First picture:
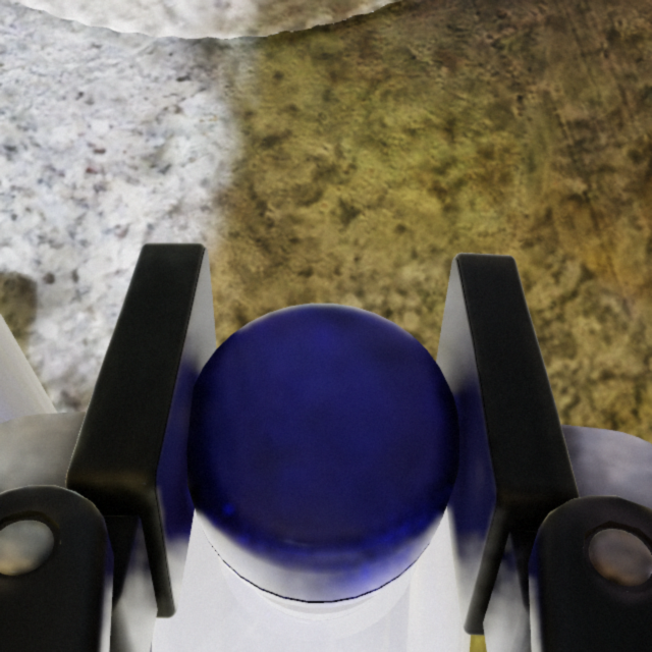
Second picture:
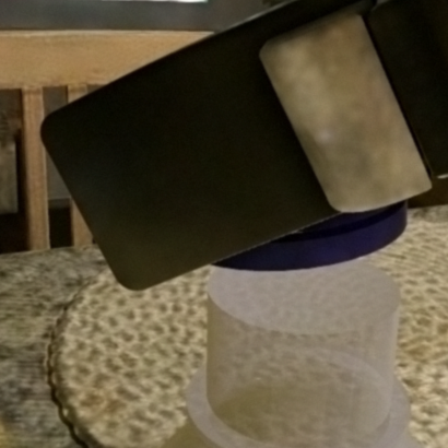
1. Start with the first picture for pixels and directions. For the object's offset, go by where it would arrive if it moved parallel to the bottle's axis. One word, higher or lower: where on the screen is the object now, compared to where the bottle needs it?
higher
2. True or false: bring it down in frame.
True
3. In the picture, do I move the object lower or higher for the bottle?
Move it lower in the picture.
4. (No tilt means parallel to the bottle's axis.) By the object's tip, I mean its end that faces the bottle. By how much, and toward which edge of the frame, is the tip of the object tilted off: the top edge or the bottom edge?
8° toward the bottom edge
